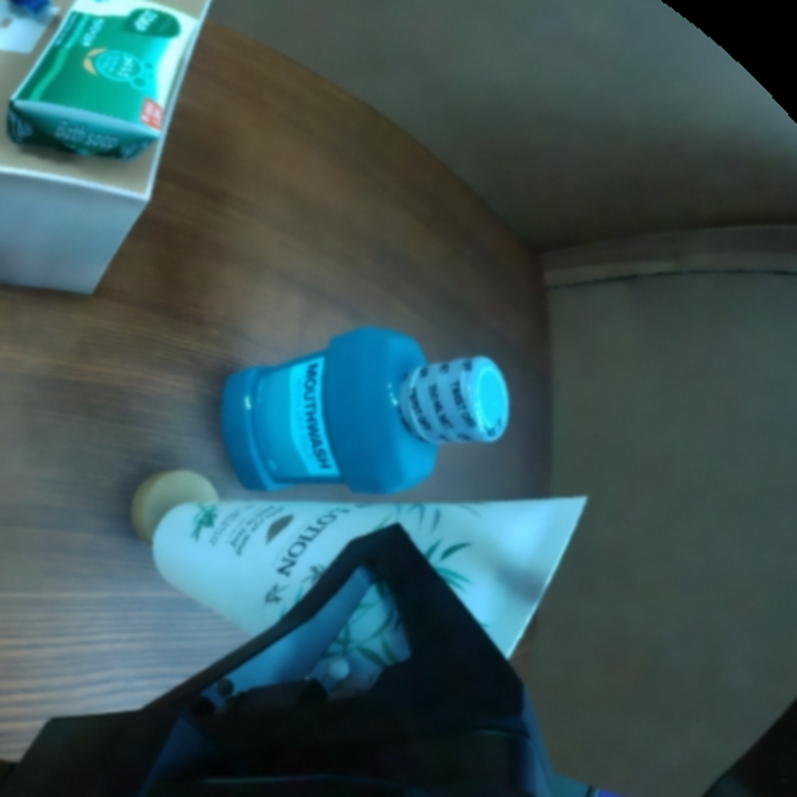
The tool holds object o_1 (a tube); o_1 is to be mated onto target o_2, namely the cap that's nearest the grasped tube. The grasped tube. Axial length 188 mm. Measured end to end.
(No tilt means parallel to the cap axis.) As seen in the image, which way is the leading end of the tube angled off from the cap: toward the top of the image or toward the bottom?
bottom
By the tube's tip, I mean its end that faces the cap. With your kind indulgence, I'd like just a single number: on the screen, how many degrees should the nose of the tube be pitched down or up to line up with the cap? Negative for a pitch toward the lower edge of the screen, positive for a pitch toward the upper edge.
+1.6°
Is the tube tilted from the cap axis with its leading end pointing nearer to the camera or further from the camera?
Further
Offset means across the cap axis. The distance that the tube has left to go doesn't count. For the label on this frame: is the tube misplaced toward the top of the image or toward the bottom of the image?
Bottom
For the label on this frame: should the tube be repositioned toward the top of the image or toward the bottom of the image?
Top
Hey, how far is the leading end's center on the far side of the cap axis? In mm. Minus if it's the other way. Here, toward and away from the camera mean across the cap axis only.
6.8
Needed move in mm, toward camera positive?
6.8 mm
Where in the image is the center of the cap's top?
(183, 512)
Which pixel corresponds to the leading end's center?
(194, 546)
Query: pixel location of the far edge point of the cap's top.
(220, 520)
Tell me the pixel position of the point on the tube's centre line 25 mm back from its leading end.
(213, 550)
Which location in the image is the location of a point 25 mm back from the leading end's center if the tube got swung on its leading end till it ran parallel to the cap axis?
(216, 552)
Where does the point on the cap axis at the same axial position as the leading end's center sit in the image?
(189, 513)
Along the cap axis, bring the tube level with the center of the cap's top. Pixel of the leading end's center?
(189, 545)
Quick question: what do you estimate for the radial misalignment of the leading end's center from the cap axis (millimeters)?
18.1
